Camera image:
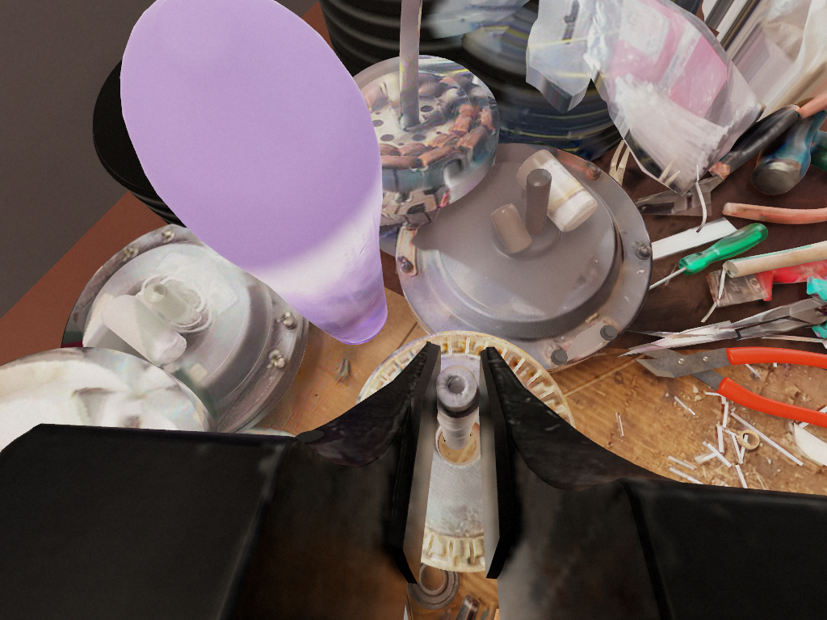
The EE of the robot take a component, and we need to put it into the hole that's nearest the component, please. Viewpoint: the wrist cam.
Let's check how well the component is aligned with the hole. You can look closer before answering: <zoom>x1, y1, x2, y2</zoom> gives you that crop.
<zoom>410, 370, 510, 470</zoom>
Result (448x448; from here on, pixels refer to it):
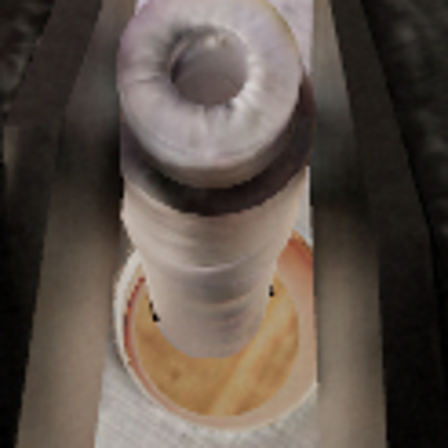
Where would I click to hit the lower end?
(208, 300)
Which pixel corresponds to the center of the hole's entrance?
(224, 315)
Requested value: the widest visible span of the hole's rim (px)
234
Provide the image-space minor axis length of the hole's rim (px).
221
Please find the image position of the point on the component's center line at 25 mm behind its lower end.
(208, 270)
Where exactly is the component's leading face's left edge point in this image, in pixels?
(151, 300)
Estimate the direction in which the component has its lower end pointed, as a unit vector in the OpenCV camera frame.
[0.10, 0.41, 0.91]
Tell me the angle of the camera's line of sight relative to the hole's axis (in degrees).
2
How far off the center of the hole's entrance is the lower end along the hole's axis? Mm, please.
Unclear when looking along the axis: about 0 to 18 mm. A look from the side would settle it.
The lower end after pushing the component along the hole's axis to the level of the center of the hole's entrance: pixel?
(208, 300)
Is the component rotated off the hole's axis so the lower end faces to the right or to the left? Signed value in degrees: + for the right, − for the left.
0
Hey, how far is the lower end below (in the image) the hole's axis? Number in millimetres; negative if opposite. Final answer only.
-1.7
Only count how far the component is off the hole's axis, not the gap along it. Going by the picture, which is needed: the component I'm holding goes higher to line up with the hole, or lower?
lower
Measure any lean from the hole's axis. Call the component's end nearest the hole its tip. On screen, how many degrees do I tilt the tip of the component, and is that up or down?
5°, up
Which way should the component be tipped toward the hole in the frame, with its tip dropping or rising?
rising
